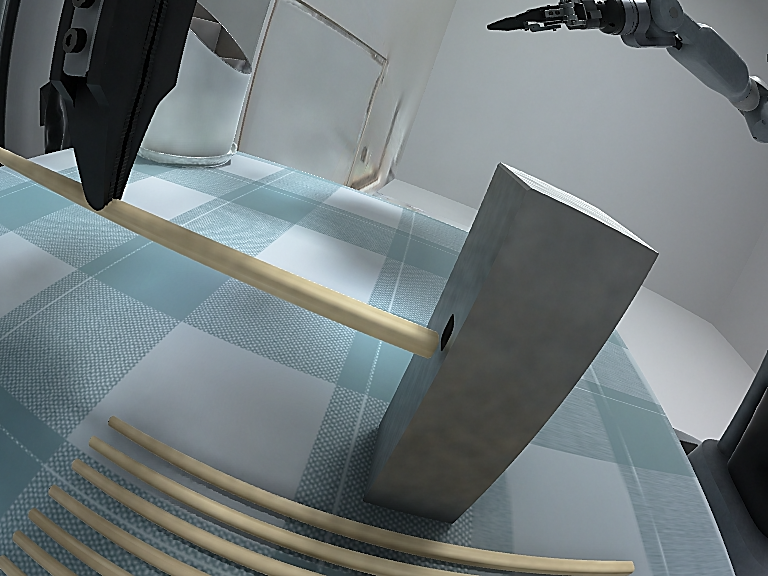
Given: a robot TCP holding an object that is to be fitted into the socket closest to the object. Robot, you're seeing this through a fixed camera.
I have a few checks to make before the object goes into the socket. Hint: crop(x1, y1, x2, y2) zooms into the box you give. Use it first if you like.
crop(310, 250, 490, 430)
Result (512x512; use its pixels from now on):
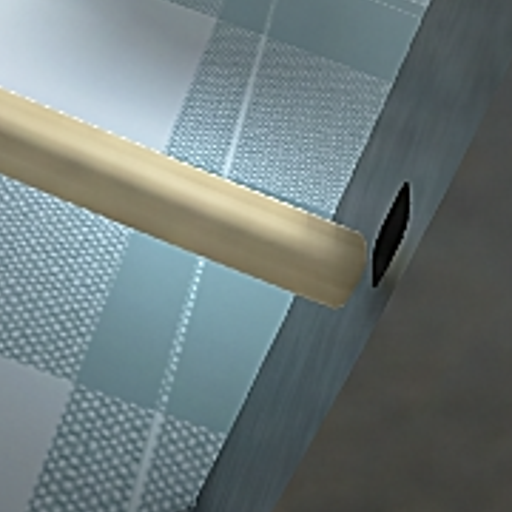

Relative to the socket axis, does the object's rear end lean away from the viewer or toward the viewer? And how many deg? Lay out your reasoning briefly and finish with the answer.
If it were straight, the object would be seen about 79° from end-on
It's seen about 76° from end-on
Its rear end leans 79 - 76 = 3° toward the viewer, so its leading end points away from the viewer
Answer: Toward, 3°

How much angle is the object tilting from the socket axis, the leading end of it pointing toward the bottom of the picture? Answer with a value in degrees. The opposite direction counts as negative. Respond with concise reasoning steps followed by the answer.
Leading end at (354, 273)
20 mm back along its center line: (127, 182)
If it were straight, that would be at (124, 192)
The difference has a component of 10.2 px toward the top of the picture
At about 12.38 px/mm, that's 10.2 / 12.38 = 0.8 mm
Its rear end leans asin(0.8 / 20) = 2° that way, so its leading end points toward the bottom of the picture
Answer: 2

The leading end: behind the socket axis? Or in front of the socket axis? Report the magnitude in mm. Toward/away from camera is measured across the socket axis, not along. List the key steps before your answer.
Leading end at (354, 273), socket at (390, 234)
Gap along the axis ≈ 1.8 mm
Pushed straight in, it lands at (374, 280)
Its miss has a component of 0.3 px toward the viewer
Scale that way ≈ 2.6 px/mm
Offset = 0.3 / 2.6 = 0.1 mm
Answer: In front, 0.1 mm

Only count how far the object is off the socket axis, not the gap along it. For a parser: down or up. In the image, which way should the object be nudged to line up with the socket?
up

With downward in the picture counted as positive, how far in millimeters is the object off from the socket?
+4.0 mm

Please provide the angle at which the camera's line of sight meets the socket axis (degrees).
78°

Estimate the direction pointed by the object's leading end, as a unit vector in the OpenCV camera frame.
[0.92, 0.38, 0.07]
